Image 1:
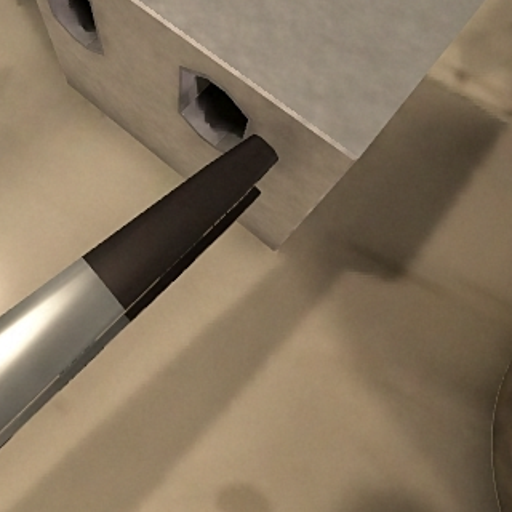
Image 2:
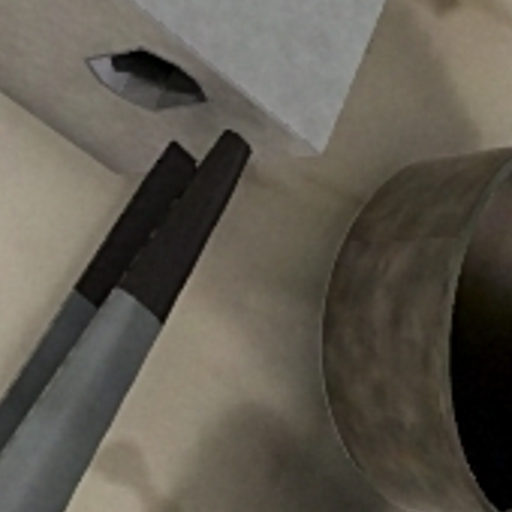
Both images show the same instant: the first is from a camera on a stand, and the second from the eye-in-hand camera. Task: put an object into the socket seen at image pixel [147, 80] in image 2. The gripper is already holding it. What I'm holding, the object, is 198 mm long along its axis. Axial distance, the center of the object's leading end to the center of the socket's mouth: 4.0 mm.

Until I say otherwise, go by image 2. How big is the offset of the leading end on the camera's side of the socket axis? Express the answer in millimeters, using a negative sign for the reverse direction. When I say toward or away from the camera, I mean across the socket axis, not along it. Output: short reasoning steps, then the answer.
Image 2: leading end at x=210, y=145, socket at x=147, y=80
Image 1: leading end at x=257, y=166, socket at x=211, y=115
Let g be the gap along the axis, d the offset away from image 2's camera, and s the offset to the right in image 2
s ≈ 12.7 mm
In image 2 it looks 4.7 mm out along the axis: 0.92 g + 0.39 d - 0.01 s = 4.7
In image 1 it looks 10.8 mm across the axis (right is positive): 0.73 d + 0.69 s = 10.8
Solving: g = 4.1 mm, d = 2.8 mm
Answer: -2.8

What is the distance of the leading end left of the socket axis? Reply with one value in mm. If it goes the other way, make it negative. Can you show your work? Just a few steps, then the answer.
Leading end at x=210, y=145, socket at x=147, y=80
Gap along the axis ≈ 4.0 mm
Pushed straight in, it lands at x=221, y=123
Its miss has a component of 84.4 px right
Scale that way ≈ 6.63 px/mm
Offset = 84.4 / 6.63 = 12.7 mm
Answer: -12.7

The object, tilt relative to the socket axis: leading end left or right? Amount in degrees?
Right, 5°

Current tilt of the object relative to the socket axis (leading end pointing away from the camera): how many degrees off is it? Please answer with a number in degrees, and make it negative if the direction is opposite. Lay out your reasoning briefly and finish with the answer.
If it were straight, the object would be seen about 68° from end-on
It's seen about 62° from end-on
Its tail end leans 68 - 62 = 6° closer to the camera, so its leading end points farther from the camera
Answer: 6
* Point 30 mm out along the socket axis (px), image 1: x=90, y=242
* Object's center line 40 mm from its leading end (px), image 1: x=49, y=341
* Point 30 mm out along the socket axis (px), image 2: x=63, y=255
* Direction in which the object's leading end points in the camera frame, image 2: [0.48, -0.79, 0.38]
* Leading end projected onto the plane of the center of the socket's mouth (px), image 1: x=272, y=149

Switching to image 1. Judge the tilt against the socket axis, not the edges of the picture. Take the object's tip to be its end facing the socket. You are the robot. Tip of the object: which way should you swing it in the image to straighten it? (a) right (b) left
b
